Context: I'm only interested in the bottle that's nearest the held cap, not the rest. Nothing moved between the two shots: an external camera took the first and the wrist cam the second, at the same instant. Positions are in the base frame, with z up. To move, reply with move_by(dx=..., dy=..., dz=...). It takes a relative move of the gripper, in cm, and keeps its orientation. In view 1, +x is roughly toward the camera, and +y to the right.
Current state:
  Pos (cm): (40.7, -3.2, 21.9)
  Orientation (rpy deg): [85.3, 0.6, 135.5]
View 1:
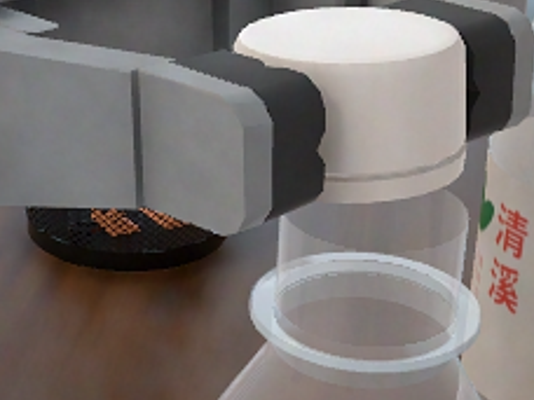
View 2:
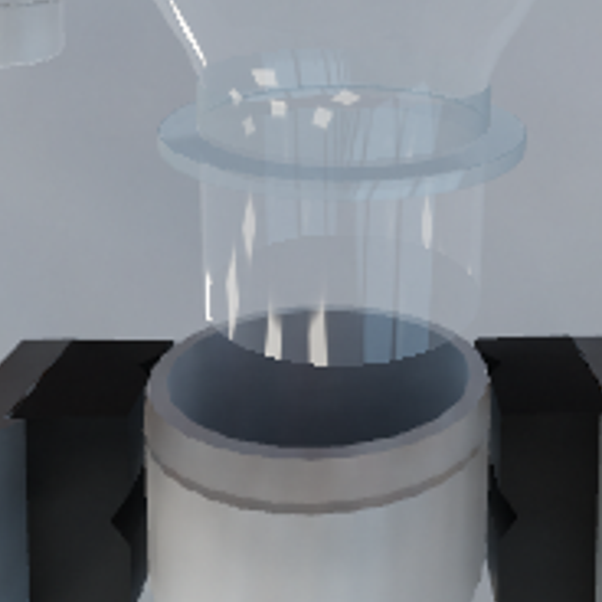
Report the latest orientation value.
[85.3, 0.6, 135.5]

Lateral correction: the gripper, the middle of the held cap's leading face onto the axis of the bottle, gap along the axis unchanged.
move_by(dx=0.1, dy=0.4, dz=0.0)
